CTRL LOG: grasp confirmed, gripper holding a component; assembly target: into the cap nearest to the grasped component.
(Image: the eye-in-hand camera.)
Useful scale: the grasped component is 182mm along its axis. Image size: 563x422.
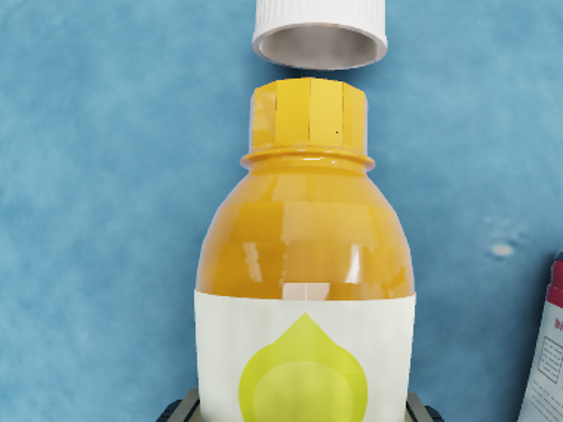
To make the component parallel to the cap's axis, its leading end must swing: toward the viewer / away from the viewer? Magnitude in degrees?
4 degrees toward
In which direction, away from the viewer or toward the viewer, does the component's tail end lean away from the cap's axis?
Toward
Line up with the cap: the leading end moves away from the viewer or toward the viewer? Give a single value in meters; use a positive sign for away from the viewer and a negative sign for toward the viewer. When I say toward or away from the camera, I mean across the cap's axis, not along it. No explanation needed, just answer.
0.0001
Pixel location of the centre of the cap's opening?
(319, 49)
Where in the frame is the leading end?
(309, 98)
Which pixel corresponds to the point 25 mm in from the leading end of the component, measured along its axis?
(307, 174)
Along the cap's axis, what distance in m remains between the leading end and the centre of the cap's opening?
0.0176 m
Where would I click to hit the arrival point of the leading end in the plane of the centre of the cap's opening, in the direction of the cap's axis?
(310, 49)
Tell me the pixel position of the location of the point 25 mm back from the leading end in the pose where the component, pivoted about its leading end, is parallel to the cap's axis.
(307, 175)
